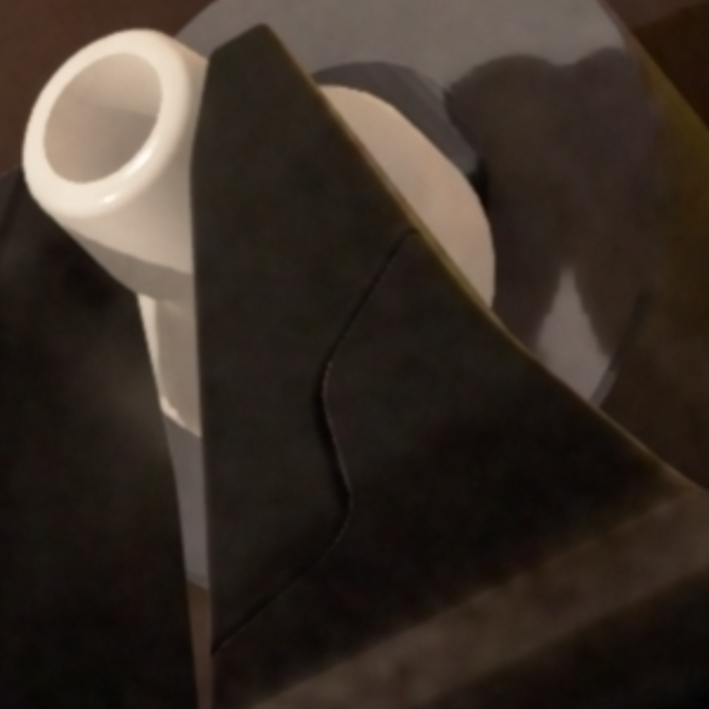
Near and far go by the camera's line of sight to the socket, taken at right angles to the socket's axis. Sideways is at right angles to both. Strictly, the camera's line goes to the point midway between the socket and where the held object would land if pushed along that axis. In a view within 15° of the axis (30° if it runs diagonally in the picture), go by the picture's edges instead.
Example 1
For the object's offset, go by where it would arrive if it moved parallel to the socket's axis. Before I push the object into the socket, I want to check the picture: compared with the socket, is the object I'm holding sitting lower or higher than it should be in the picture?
lower
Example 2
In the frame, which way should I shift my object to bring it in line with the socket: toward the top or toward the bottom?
top
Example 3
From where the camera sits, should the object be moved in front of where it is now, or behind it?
behind
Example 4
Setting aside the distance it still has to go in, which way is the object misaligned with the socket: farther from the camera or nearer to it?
Nearer
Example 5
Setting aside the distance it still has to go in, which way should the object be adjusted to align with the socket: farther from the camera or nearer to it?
Farther
